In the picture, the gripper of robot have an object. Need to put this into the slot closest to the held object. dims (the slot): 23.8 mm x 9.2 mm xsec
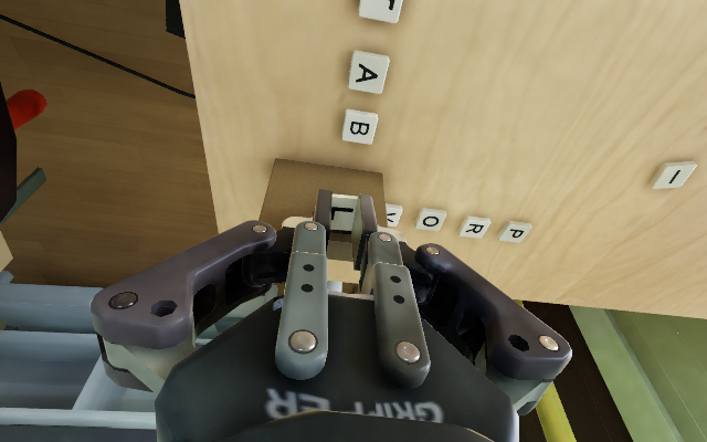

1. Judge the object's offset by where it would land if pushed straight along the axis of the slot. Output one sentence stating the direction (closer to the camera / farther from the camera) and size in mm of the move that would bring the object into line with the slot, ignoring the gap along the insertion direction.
Move it 3.7 mm farther from the camera.
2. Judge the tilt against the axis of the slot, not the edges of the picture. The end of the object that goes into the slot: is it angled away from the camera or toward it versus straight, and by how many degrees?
Toward the camera, 20°
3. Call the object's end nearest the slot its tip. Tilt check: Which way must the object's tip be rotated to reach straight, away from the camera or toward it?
The tip must be rotated 20° away from the camera.
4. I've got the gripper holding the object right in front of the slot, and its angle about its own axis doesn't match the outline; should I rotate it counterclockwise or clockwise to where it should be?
Rotate it 7° clockwise.
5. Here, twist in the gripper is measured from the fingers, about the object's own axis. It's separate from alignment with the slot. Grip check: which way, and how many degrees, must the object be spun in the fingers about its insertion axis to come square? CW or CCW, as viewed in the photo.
CW 8°
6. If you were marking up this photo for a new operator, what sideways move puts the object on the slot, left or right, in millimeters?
Right, 4.5 mm
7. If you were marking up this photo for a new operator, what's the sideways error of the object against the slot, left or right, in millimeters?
Left, 4.5 mm
